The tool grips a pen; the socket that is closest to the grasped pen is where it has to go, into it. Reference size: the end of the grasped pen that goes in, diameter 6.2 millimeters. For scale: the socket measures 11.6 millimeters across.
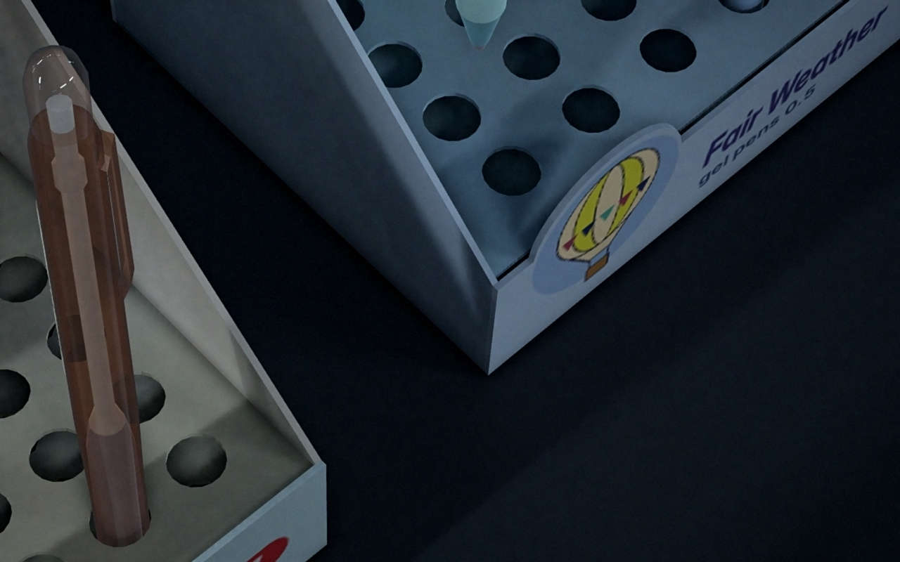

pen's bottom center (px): (479, 45)
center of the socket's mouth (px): (451, 117)
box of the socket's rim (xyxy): [422, 92, 481, 141]
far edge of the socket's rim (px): (453, 92)
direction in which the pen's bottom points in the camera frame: [-0.01, 0.50, 0.87]
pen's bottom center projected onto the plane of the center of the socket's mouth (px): (474, 119)
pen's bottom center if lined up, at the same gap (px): (455, 42)
